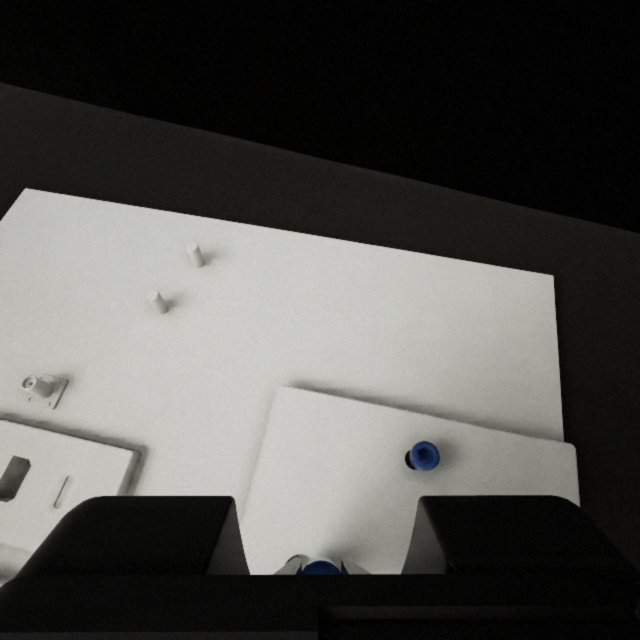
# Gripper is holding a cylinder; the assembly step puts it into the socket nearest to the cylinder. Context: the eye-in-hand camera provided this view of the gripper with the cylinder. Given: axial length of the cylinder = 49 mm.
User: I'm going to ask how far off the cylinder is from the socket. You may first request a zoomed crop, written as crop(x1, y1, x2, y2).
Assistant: crop(260, 510, 390, 640)
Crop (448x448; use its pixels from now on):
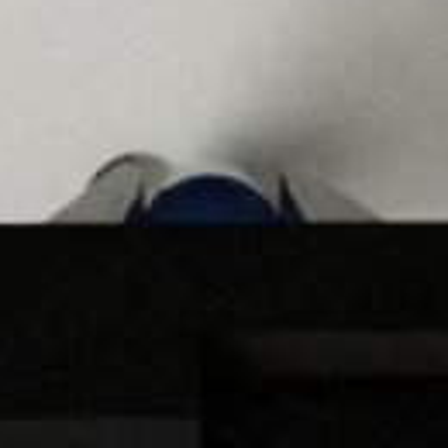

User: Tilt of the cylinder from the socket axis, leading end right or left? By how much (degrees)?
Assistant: Unclear from this view: somewhere between 14° left and 27° right. I'd look again from closer, or from another side.

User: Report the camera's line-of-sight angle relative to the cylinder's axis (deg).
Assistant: 3

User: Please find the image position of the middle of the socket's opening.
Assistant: (138, 231)

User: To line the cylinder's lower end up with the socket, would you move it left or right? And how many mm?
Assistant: 9.3 mm left

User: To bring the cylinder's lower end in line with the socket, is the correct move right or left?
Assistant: left

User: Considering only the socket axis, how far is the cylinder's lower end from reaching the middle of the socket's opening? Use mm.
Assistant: Can't tell exactly when looking along the axis: about 0 to 7 mm. A side view would settle it.

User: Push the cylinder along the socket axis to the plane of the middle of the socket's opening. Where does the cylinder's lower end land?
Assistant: (213, 232)

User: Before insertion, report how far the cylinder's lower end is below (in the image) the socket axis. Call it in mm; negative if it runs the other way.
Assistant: 0.1

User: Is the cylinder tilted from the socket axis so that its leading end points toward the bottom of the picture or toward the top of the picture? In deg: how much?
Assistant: Unclear from this view: probably between 14° up and 27° down. A closer look or another angle would help.

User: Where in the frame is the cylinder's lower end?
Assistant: (213, 236)

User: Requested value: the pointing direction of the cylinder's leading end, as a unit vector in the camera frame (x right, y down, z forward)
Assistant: [0.01, 0.51, 0.86]

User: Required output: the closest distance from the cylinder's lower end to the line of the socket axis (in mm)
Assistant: 9.3
